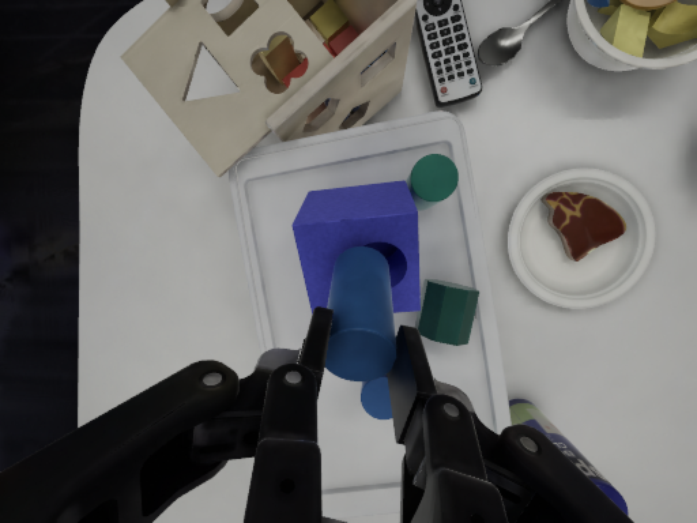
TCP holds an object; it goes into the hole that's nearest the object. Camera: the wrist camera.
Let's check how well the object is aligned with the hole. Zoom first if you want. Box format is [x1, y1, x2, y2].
[280, 220, 450, 390]
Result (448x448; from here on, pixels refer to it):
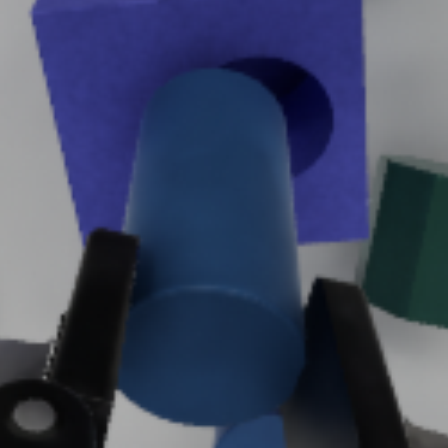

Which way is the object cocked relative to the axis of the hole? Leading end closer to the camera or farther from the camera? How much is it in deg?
closer, 3 degrees

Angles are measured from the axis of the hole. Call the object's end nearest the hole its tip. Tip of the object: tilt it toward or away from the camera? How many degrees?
Away, 3°

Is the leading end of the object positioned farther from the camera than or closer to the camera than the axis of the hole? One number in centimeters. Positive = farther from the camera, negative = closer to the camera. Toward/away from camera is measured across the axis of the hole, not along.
-0.10

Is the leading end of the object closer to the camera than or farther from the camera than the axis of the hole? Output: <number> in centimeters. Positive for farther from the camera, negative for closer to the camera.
-0.10
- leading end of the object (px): (213, 130)
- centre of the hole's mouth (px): (258, 123)
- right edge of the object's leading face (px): (286, 128)
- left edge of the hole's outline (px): (184, 126)
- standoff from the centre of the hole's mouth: 0.38 cm
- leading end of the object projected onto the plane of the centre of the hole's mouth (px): (213, 120)
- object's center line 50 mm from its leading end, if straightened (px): (210, 298)
